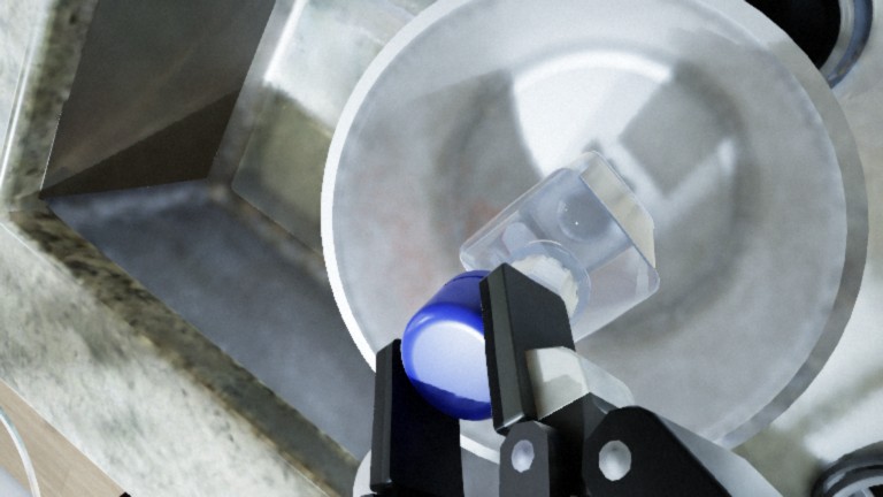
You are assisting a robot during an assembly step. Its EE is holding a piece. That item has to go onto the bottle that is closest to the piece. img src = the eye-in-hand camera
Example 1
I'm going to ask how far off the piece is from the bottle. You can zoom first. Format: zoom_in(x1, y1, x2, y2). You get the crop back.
zoom_in(380, 180, 590, 390)
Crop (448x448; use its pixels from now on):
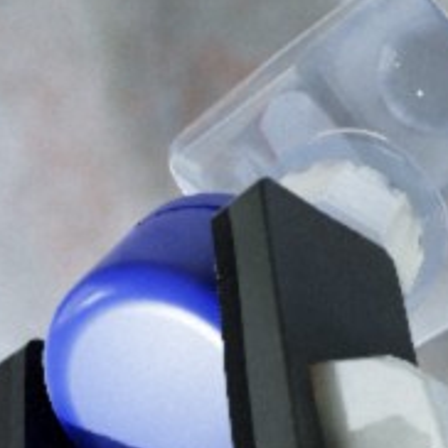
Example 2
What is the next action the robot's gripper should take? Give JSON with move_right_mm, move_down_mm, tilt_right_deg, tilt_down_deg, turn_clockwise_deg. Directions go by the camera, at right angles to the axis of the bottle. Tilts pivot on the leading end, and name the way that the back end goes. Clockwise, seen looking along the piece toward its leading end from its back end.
{"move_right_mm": 5.5, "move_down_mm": 3.7, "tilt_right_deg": 6, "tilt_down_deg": -7, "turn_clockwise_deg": 0}
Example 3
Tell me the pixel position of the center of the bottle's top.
[314, 278]
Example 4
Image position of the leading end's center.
[231, 311]
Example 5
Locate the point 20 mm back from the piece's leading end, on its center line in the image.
[165, 393]
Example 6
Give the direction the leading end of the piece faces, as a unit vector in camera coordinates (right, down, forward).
[0.43, -0.33, 0.84]
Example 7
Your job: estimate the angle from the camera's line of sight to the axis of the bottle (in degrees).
22°
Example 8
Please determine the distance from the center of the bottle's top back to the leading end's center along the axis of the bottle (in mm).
25.2 mm
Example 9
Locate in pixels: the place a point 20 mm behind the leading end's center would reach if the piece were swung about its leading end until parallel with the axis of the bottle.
[182, 377]
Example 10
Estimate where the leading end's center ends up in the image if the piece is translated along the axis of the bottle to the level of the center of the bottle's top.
[277, 249]
